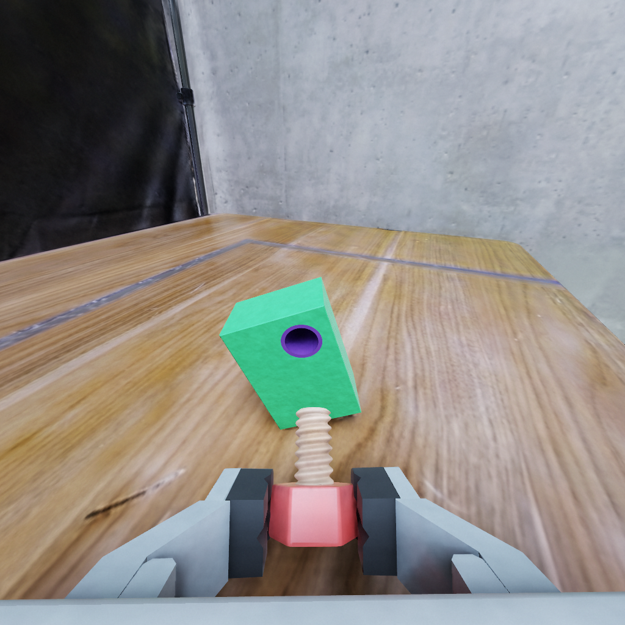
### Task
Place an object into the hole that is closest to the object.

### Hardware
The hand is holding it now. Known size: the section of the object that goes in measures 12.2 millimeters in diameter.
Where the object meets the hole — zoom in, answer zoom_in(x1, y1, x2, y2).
zoom_in(190, 240, 500, 550)
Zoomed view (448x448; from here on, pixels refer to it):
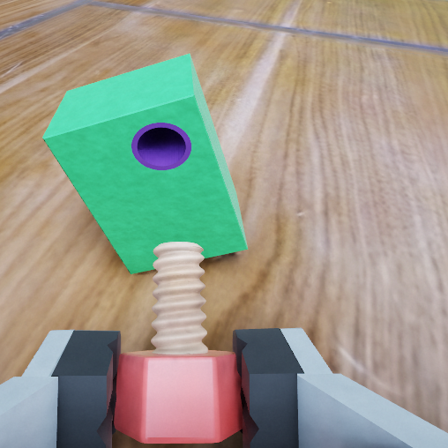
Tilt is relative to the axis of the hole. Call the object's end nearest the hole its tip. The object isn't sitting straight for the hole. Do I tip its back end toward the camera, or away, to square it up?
Toward
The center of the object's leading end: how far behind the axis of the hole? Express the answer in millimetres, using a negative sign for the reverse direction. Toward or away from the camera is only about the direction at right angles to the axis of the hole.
7.8
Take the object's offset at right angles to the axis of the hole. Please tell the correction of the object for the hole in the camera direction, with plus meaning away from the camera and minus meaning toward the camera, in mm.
-7.8 mm
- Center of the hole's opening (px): (161, 147)
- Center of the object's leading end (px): (178, 245)
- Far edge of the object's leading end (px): (177, 250)
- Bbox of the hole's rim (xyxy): [137, 127, 185, 166]
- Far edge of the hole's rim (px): (161, 166)
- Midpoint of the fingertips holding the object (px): (176, 359)
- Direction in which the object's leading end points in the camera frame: [0.00, -0.85, 0.53]
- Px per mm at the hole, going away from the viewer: 2.7
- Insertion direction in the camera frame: [-0.01, -0.51, 0.86]
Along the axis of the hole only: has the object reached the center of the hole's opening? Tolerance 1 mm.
No
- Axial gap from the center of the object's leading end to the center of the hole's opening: 28.6 mm
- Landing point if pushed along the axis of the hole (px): (177, 167)
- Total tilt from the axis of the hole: 27°
